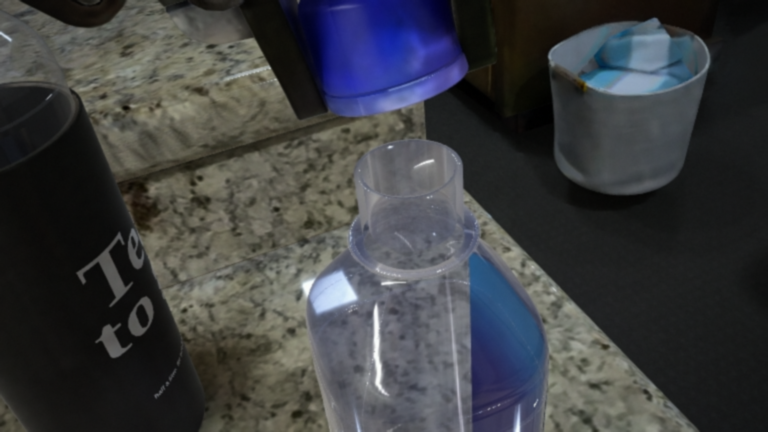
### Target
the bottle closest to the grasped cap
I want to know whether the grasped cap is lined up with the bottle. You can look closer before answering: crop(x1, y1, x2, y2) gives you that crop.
crop(260, 0, 580, 320)
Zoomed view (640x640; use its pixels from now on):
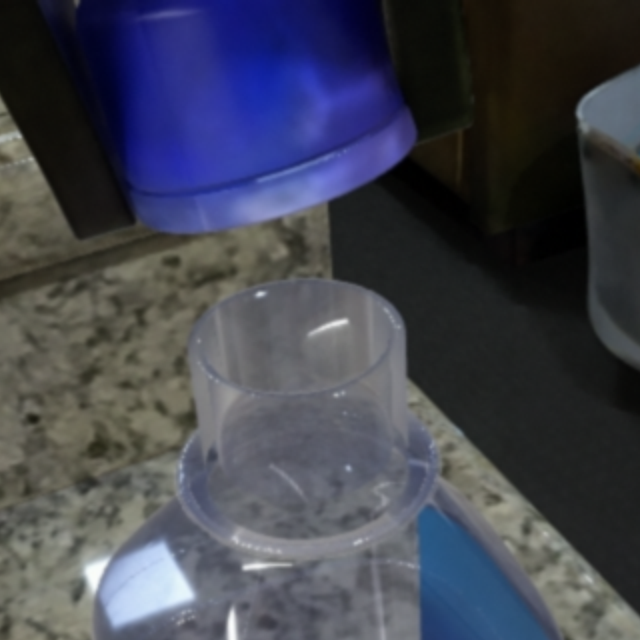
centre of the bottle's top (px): (295, 336)
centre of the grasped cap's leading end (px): (275, 173)
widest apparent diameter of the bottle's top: 219 px
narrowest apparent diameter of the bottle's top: 123 px
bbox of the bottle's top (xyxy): [187, 278, 405, 402]
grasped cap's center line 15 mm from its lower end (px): (235, 34)
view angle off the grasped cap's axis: 74°
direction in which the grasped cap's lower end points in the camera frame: [0.28, 0.85, 0.44]
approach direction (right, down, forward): [0.09, 0.78, 0.62]
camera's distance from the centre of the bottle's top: 15.3 cm
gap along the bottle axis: 20.8 mm
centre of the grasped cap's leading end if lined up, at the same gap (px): (281, 174)
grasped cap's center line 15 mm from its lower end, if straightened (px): (263, 36)
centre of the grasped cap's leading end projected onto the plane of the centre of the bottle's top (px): (290, 335)
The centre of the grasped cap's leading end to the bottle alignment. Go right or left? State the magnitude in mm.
right, 0.6 mm
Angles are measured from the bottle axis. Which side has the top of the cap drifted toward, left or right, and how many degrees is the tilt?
Left, 11°
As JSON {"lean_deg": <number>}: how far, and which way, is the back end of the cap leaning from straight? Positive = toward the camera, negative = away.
{"lean_deg": -11}
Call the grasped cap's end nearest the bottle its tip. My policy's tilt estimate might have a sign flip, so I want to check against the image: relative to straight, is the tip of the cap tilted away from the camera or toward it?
The tip is tilted toward the camera.
